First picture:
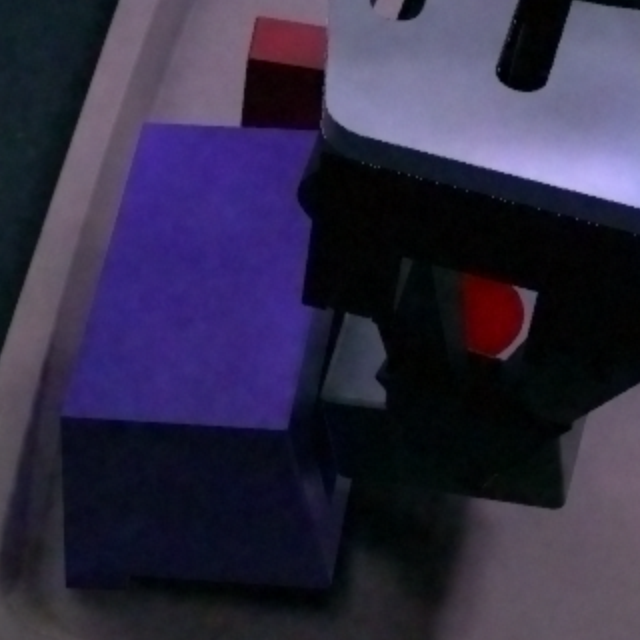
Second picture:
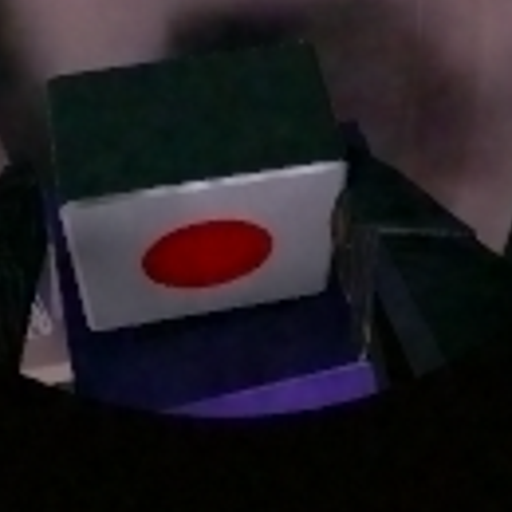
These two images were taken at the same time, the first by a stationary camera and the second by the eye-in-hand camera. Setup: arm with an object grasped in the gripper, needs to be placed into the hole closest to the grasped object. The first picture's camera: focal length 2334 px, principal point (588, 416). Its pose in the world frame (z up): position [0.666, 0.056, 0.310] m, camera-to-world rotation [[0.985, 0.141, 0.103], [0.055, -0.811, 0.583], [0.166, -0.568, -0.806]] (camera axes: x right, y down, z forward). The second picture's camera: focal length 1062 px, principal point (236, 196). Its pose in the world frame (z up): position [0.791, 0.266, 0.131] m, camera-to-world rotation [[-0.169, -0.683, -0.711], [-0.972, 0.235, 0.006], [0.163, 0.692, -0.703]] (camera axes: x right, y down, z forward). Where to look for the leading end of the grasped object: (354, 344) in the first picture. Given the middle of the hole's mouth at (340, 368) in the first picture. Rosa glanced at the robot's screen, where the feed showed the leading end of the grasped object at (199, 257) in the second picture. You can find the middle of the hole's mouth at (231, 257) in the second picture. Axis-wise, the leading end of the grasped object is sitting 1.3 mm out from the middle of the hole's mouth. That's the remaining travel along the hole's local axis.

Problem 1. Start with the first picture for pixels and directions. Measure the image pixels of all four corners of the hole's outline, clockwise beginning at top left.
(351, 226), (369, 311), (330, 510), (309, 431)

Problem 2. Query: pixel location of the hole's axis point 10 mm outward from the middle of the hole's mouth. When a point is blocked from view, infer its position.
(404, 371)

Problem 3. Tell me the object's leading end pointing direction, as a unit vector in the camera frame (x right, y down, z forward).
[-0.98, -0.12, 0.14]

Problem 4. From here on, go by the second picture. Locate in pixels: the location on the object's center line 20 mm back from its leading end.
(193, 188)

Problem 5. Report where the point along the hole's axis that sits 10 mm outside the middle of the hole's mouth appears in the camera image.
(225, 225)

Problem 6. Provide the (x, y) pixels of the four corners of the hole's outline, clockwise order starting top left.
(103, 227), (329, 174), (366, 287), (125, 346)

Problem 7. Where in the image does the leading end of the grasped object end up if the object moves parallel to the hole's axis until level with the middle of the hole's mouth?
(200, 261)

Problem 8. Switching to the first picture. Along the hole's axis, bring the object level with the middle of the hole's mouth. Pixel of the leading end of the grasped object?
(346, 343)

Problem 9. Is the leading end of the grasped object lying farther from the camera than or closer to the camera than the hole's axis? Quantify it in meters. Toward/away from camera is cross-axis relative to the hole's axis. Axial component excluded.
0.0033 m farther

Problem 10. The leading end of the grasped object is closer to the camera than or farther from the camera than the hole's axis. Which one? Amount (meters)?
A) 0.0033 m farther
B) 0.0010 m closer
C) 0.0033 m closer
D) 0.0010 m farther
A

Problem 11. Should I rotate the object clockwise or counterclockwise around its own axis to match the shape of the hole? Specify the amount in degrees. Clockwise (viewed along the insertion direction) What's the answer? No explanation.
2 degrees counterclockwise

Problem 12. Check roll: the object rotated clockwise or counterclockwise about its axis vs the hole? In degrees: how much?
2 degrees clockwise

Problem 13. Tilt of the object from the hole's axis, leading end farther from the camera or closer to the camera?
farther

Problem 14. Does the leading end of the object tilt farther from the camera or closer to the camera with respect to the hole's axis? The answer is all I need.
farther

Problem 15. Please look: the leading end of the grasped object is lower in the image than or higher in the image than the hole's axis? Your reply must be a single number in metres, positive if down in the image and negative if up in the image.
-0.0038

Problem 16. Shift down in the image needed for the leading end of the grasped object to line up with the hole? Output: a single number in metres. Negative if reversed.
0.0038

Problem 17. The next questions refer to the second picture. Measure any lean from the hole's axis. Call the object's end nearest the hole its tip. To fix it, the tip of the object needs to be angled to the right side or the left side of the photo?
It needs to be angled to the right side.

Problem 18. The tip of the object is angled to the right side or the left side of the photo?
It is angled to the left side.

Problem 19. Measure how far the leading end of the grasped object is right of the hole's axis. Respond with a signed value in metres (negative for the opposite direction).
-0.0050

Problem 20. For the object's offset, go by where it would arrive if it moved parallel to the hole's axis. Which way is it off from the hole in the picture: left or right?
Left
